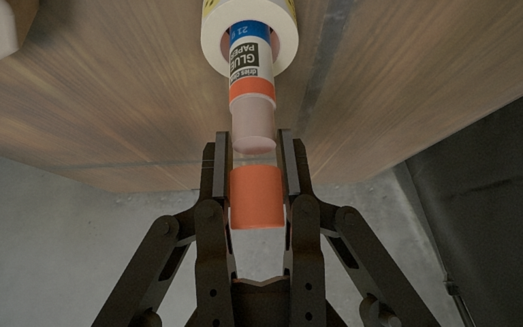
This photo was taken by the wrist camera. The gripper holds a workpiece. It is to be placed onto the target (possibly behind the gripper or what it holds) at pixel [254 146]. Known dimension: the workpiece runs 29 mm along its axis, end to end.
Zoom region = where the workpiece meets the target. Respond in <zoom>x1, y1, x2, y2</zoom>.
<zoom>140, 90, 310, 260</zoom>
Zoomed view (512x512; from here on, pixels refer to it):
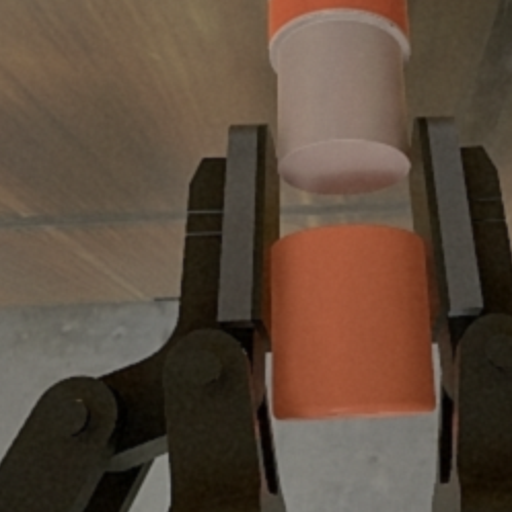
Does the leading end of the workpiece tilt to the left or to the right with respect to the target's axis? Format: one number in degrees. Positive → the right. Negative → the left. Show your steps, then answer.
Leading end at (347, 248)
20 mm back along its center line: (352, 362)
If it were straight, that would be at (352, 362)
The difference has a component of 0.3 px to the right
At about 6.0 px/mm, that's 0.3 / 6.0 = 0.0 mm
Its back end leans asin(0.0 / 20) = 0° that way
Answer: 0
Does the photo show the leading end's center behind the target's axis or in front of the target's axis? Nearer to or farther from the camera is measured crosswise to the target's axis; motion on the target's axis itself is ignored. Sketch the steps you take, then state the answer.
Leading end at (347, 248), target at (344, 170)
Gap along the axis ≈ 13.7 mm
Pushed straight on, it lands at (344, 177)
Its miss has a component of 6.9 px away from the viewer
Scale that way ≈ 2.23 px/mm
Offset = 6.9 / 2.23 = 3.1 mm
Answer: Behind
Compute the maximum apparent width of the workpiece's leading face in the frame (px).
153
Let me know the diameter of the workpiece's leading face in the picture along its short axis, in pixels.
44
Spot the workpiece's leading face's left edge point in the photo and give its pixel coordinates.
(271, 251)
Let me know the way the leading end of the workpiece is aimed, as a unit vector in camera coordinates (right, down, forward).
[-0.05, -0.94, 0.32]
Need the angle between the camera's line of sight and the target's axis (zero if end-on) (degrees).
66
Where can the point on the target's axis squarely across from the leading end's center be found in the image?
(347, 243)
